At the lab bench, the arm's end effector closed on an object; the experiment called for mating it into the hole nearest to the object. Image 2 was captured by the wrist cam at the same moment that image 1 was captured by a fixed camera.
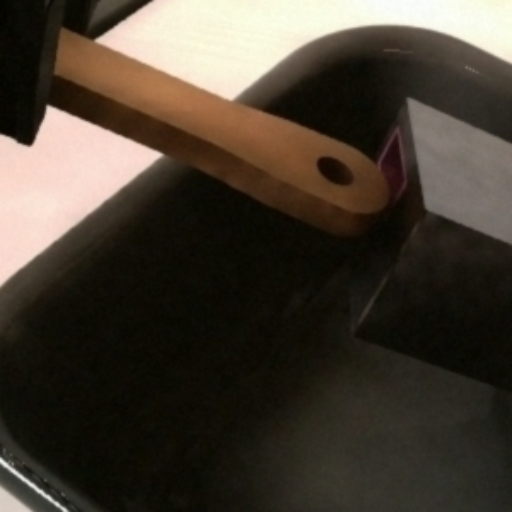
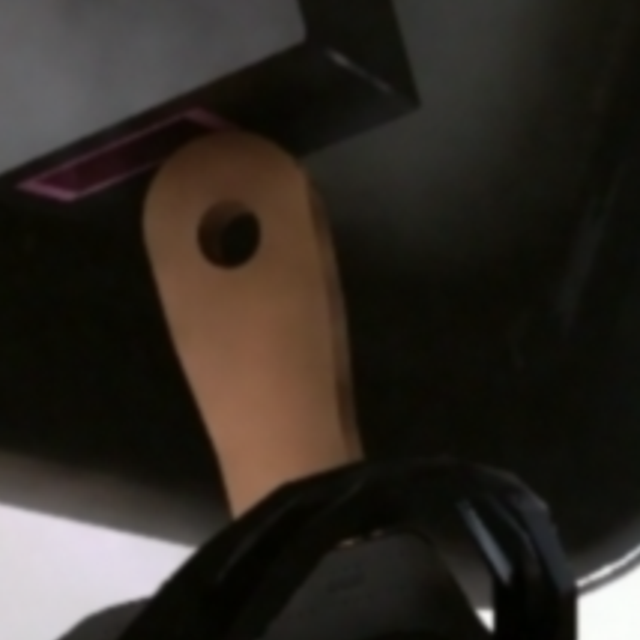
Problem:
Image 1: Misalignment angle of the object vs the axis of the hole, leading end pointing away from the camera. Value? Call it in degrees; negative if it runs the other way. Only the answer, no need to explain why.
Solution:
1
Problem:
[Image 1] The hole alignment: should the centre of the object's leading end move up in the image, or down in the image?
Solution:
up
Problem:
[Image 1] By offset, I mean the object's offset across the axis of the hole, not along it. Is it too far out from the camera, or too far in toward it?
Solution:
Too far in toward the camera, 8.3 mm.
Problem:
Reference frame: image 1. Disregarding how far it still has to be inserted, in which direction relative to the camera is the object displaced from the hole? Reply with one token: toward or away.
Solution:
toward
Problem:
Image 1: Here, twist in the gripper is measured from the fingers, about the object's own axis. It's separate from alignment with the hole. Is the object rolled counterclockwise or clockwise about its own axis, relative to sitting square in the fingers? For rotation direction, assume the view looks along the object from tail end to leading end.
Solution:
counterclockwise
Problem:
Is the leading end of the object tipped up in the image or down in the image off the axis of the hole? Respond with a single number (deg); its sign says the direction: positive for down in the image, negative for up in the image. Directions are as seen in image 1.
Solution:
1
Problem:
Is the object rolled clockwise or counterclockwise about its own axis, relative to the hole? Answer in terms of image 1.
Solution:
clockwise
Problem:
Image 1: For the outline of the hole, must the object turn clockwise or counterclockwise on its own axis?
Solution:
counterclockwise
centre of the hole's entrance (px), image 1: (391, 172)
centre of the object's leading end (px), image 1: (382, 206)
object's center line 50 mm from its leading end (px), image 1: (168, 115)
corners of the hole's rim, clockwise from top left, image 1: (397, 131), (404, 181), (385, 214), (380, 163)
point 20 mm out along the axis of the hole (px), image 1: (312, 138)
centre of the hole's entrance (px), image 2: (128, 157)
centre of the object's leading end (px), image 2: (215, 142)
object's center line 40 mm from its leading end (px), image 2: (288, 437)
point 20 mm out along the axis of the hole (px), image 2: (164, 302)
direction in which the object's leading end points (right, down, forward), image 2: [-0.26, -0.96, 0.13]
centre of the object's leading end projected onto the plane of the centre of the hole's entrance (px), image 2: (213, 133)
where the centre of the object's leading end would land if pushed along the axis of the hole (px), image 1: (387, 208)
